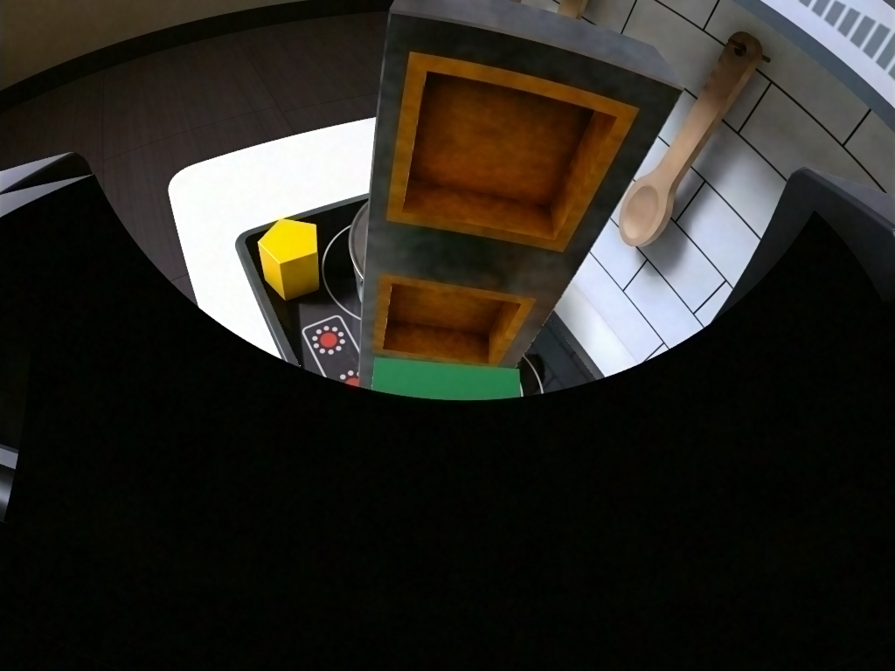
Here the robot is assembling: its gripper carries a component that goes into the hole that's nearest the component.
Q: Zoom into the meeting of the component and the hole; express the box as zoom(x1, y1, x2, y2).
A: zoom(360, 190, 630, 460)
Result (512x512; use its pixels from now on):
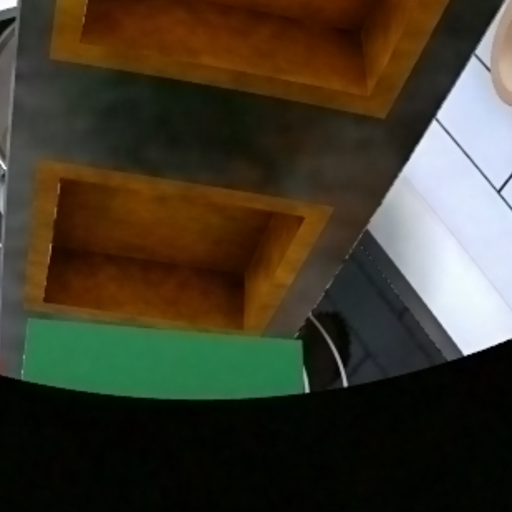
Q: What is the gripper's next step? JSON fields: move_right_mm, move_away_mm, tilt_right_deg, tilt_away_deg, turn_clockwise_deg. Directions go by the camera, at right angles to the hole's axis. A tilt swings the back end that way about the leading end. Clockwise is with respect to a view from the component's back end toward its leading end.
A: {"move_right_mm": 0.2, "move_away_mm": 4.9, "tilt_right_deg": -1, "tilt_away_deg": -3, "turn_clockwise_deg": 4}
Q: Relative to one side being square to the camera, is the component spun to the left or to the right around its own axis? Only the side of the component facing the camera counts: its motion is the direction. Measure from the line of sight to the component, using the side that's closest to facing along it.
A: right
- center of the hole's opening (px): (162, 263)
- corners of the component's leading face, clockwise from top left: (28, 317), (302, 340), (248, 428), (33, 412)
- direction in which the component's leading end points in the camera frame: [0.03, -0.87, 0.49]
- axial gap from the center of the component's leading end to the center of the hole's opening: 25.2 mm
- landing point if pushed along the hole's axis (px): (162, 247)
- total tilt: 3 degrees
